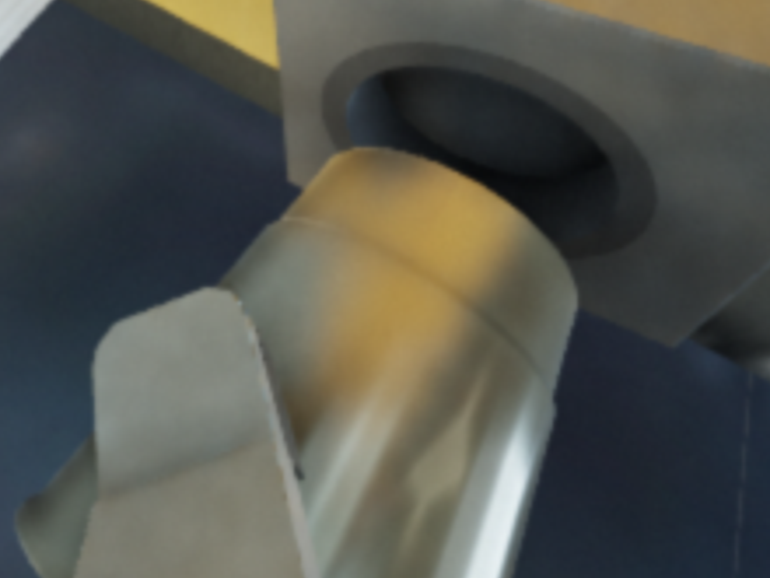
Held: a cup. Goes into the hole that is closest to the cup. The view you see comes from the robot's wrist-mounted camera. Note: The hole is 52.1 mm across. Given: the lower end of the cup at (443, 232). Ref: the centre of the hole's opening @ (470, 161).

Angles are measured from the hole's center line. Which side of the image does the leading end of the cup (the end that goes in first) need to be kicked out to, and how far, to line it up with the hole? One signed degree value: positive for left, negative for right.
6.4°

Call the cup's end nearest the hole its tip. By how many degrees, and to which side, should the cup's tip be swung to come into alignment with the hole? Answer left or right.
6.4 degrees, left

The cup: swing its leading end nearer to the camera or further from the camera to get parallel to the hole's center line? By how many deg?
further, 2.4°

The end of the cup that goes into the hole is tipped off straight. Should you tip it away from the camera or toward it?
away
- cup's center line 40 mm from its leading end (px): (328, 446)
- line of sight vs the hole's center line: 57.4°
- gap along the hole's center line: 16.2 mm
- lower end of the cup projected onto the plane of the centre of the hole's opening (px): (470, 161)
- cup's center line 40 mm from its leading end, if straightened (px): (355, 462)
